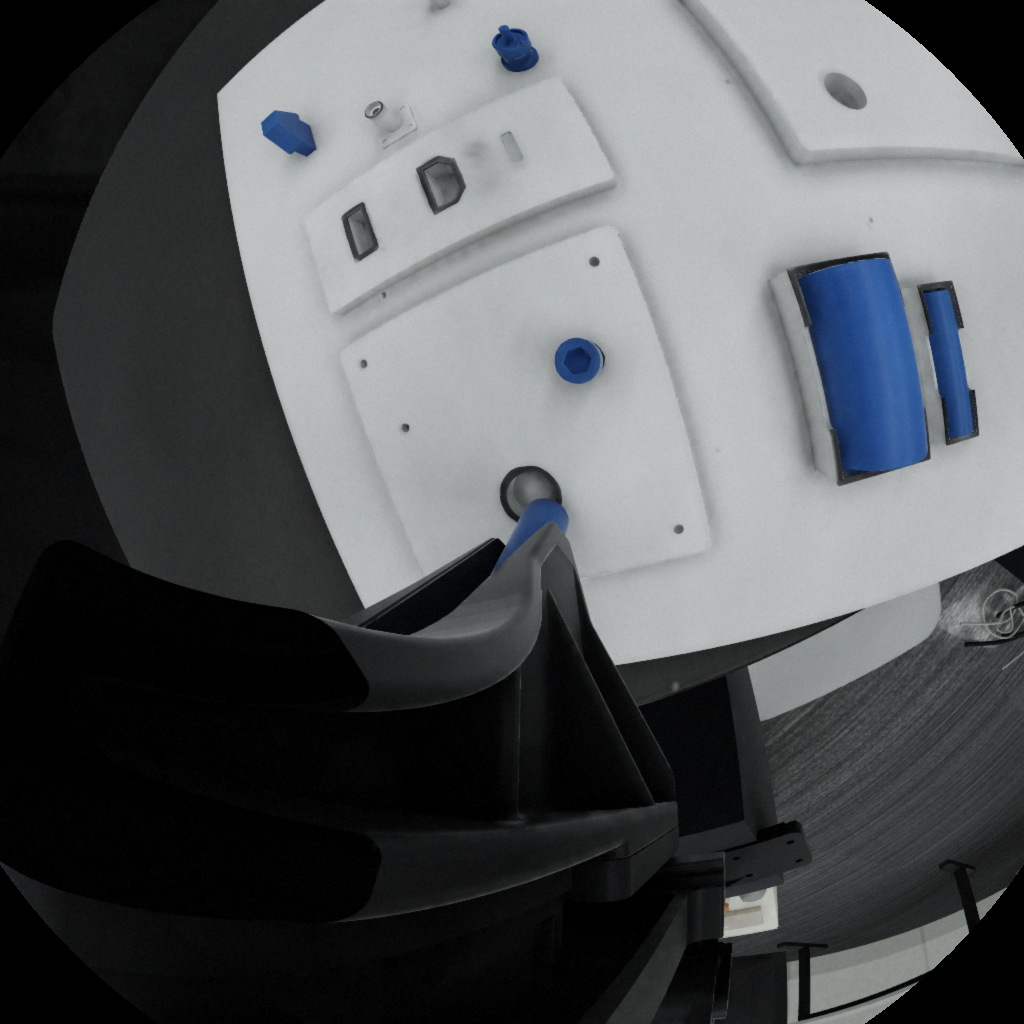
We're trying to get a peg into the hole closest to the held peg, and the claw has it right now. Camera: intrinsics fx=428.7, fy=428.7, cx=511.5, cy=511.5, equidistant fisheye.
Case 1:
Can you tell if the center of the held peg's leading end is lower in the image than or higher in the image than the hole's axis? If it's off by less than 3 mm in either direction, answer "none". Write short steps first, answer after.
Leading end at (545, 519), hole at (530, 497)
Gap along the axis ≈ 2.8 mm
Pushed straight in, it lands at (547, 516)
Its miss has a component of 18.0 px toward the bottom of the picture
Scale that way ≈ 2.77 px/mm
Offset = 18.0 / 2.77 = 6.5 mm
=> Lower
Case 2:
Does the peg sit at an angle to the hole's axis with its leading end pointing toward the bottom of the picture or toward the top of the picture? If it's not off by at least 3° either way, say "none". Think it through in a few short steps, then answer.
Leading end at (545, 519)
10 mm back along its center line: (539, 533)
If it were straight, that would be at (538, 530)
The difference has a component of 3.0 px toward the bottom of the picture
At about 2.93 px/mm, that's 3.0 / 2.93 = 1.0 mm
Its back end leans asin(1.0 / 10) = 6° that way, so its leading end points toward the top of the picture
=> Up
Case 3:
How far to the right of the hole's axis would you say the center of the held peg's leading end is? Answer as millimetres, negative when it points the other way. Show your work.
Leading end at (545, 519), hole at (530, 497)
Gap along the axis ≈ 2.8 mm
Pushed straight in, it lands at (547, 516)
Its miss has a component of 17.3 px right
Scale that way ≈ 2.85 px/mm
Offset = 17.3 / 2.85 = 6.1 mm
=> 6.1
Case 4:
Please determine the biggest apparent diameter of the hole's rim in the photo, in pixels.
50 px
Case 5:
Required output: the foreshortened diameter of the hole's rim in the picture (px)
46 px
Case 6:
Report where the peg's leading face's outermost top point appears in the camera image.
(545, 497)
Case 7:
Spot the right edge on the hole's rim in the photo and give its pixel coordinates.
(555, 499)
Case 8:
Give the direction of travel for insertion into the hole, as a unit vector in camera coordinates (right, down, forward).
[0.29, -0.32, 0.90]
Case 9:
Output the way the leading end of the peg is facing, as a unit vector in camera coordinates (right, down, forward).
[0.25, -0.42, 0.87]
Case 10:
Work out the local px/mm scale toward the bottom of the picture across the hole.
2.8
